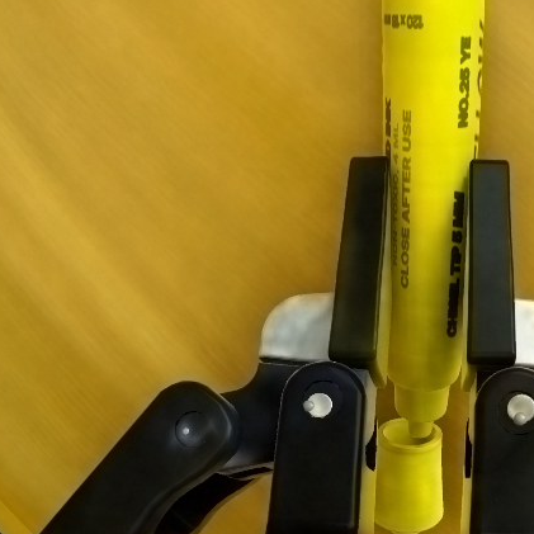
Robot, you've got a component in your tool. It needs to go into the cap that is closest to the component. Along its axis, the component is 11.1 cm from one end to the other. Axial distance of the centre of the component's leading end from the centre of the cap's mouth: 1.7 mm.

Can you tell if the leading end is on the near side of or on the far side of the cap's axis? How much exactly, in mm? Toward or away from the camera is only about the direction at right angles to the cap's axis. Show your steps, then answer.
Leading end at (419, 437), cap at (409, 432)
Gap along the axis ≈ 1.7 mm
Pushed straight in, it lands at (419, 443)
Its miss has a component of 11.0 px to the near side
Scale that way ≈ 2.11 px/mm
Offset = 11.0 / 2.11 = 5.2 mm
=> near side, 5.2 mm
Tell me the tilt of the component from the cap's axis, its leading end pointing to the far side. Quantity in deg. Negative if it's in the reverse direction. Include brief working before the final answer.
If it were straight, the component would be seen about 60° from end-on
It's seen about 49° from end-on
Its back end leans 60 - 49 = 11° to the near side, so its leading end points to the far side
=> +11
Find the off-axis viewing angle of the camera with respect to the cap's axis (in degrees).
60 deg
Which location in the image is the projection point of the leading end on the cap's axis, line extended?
(410, 426)
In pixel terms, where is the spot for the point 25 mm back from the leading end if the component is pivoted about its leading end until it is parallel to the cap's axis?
(424, 337)
